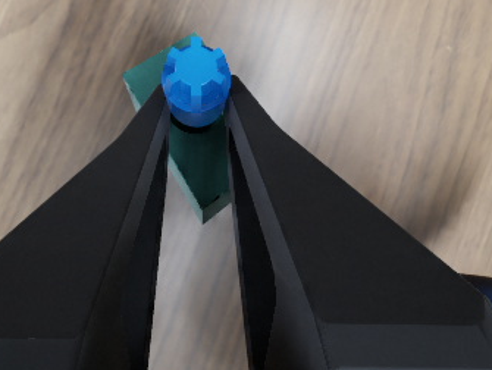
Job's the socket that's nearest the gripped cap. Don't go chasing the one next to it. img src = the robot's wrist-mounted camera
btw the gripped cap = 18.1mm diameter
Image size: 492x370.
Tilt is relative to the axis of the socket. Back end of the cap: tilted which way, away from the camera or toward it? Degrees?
Toward the camera, 6.7°
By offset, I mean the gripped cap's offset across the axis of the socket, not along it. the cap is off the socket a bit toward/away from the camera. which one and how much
toward, 2.6 mm
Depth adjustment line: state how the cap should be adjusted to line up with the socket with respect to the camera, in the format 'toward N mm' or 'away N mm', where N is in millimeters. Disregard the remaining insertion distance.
away 2.6 mm
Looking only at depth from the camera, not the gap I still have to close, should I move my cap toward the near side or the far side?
Toward the far side.
